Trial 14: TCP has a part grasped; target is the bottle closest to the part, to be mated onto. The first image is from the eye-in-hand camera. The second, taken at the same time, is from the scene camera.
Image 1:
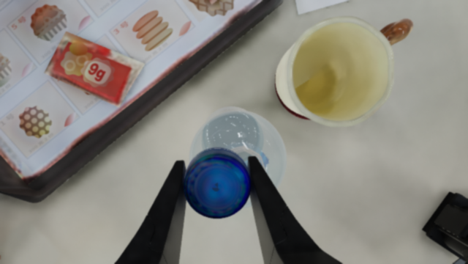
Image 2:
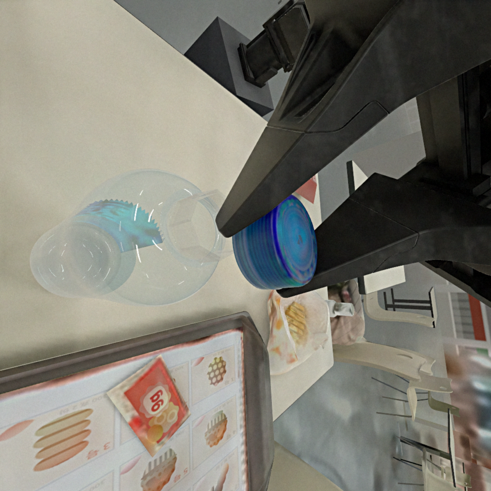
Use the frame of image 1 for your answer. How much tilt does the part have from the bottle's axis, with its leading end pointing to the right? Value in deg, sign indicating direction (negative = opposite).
-1
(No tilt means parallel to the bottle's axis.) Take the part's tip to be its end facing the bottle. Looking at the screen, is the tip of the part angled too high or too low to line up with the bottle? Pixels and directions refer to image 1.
Too high
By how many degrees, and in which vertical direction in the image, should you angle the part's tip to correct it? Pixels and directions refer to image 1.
3° down
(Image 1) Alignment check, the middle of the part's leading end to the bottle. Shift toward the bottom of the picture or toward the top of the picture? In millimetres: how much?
down, 0.6 mm
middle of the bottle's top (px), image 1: (242,173)
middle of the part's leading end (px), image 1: (217,177)
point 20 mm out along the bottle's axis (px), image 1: (244,183)
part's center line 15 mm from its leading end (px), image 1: (217,187)
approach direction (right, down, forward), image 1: [-0.04, -0.11, 0.99]
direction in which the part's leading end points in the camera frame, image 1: [-0.06, -0.16, 0.99]
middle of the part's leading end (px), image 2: (261,245)
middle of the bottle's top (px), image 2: (218,224)
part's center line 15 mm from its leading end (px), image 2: (297,238)
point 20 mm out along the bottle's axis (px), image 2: (260,213)
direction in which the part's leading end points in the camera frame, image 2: [-0.76, 0.16, 0.63]
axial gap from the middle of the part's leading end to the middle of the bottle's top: 11.8 mm
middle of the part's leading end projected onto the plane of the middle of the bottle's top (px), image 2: (238,249)
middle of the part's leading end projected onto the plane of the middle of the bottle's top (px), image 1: (217,172)
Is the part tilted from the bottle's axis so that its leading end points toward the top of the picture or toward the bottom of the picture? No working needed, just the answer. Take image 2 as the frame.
down
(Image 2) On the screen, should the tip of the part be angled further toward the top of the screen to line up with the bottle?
Yes
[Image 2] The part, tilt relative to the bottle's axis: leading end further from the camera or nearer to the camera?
nearer
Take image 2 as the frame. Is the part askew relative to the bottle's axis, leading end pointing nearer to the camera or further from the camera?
nearer
